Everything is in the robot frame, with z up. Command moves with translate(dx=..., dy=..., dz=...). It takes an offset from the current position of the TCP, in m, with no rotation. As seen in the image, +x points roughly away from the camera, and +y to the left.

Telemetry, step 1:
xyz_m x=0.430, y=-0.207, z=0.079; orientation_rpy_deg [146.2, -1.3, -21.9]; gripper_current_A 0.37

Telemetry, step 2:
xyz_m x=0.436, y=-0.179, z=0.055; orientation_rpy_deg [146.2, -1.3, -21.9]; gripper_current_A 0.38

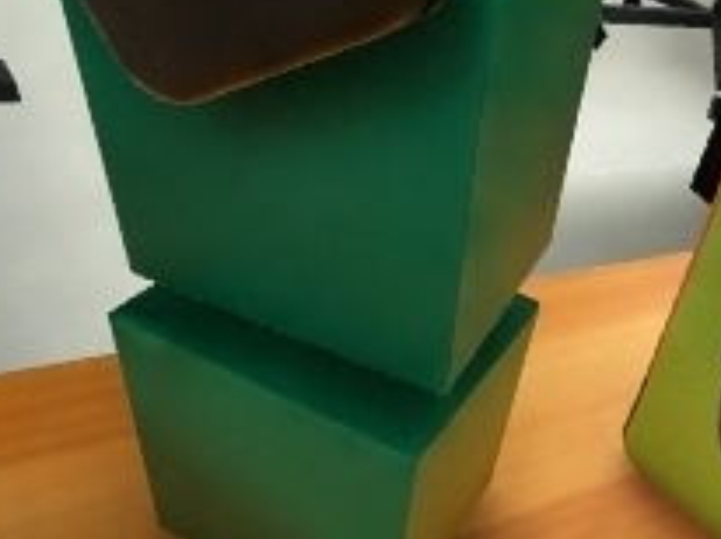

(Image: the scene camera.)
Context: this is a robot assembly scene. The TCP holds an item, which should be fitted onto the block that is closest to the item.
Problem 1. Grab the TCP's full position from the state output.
x=0.436, y=-0.179, z=0.055
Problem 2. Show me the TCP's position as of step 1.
x=0.430, y=-0.207, z=0.079
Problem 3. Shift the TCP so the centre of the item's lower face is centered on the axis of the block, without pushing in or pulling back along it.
translate(dx=-0.004, dy=0.001, dz=0.000)
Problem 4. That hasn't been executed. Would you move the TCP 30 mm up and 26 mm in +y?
translate(dx=0.000, dy=0.026, dz=0.030)
